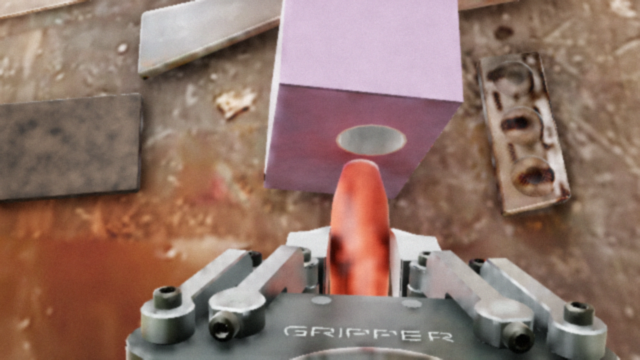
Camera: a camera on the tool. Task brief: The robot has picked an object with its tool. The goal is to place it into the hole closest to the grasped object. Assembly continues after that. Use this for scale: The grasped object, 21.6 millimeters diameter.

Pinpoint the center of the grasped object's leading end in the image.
(360, 169)
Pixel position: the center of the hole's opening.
(371, 141)
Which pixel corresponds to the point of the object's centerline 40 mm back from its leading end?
(359, 263)
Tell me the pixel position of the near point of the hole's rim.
(371, 125)
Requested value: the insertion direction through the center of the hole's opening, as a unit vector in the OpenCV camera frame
[0.04, -0.92, 0.38]
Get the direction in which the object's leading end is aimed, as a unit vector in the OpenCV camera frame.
[0.05, -0.85, 0.52]
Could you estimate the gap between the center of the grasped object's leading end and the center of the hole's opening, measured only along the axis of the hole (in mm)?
6.0 mm
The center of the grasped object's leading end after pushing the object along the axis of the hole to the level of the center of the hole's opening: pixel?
(360, 155)
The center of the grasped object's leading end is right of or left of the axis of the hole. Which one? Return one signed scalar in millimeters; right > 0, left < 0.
-3.9
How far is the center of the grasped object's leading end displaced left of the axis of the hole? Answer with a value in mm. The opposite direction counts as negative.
3.9
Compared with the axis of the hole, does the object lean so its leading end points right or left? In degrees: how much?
0°
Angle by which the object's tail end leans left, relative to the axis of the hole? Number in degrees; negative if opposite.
0
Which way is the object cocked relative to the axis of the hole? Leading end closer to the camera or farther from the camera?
Farther
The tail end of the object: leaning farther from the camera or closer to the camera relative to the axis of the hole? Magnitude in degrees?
Closer, 9°
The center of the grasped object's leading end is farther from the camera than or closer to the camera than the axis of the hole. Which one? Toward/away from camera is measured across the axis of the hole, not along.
Farther
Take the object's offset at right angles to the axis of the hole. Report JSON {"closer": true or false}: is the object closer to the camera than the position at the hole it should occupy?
{"closer": false}
